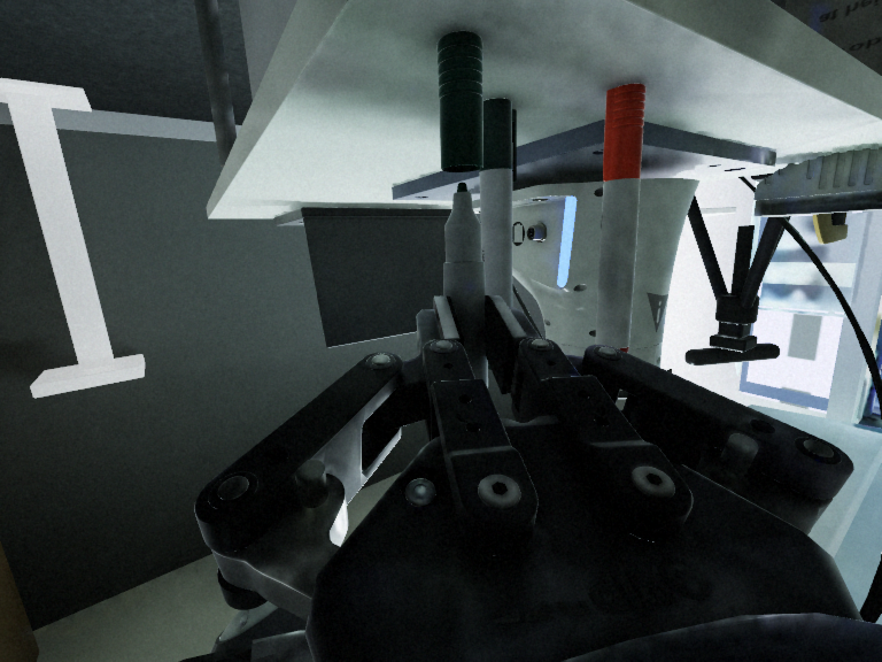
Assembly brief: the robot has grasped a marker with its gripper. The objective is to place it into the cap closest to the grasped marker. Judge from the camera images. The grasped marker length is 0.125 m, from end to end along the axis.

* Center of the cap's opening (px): (462, 168)
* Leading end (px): (462, 182)
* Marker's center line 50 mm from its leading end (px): (465, 312)
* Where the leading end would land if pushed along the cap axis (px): (461, 168)
